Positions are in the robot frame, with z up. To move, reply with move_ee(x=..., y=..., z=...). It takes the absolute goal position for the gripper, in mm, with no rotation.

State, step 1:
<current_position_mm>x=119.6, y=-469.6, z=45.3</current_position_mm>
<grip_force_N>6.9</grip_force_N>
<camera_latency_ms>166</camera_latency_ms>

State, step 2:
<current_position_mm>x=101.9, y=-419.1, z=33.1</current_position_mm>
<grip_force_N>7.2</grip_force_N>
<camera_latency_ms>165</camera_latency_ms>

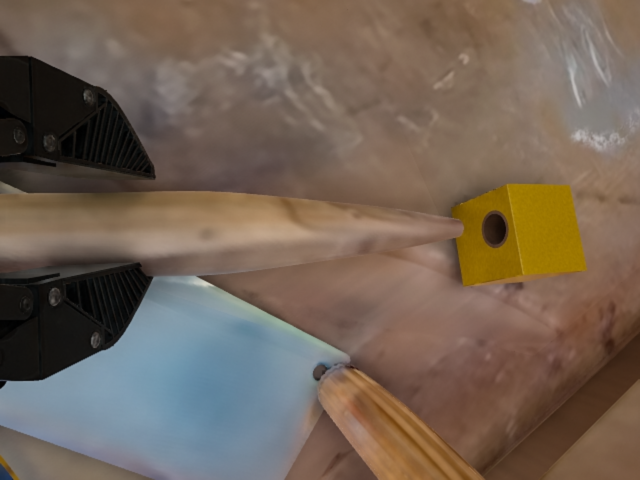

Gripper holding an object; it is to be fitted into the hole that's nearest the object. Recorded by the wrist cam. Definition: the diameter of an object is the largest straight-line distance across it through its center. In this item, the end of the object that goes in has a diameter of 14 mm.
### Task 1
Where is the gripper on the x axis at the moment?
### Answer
101.9 mm

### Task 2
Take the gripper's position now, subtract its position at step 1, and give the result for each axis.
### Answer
x=-17.7, y=50.5, z=-12.2
